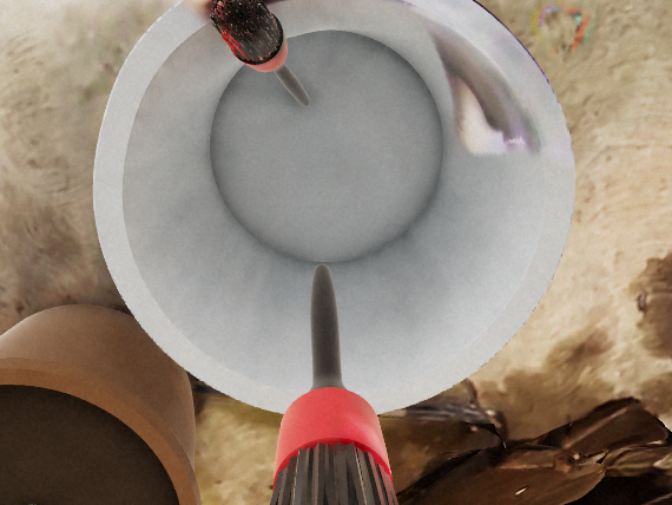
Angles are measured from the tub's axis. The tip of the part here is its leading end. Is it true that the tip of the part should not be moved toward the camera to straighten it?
Yes
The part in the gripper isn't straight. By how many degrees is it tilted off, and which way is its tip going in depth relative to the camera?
2°, tip toward the camera
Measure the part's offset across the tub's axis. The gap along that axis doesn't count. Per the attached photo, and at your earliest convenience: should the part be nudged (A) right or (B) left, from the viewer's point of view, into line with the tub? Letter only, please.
A
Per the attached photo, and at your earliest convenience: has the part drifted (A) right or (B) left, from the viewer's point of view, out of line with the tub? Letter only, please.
B
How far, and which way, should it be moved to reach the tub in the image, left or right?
9.2 mm right
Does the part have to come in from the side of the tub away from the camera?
Yes
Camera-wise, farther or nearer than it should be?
Farther
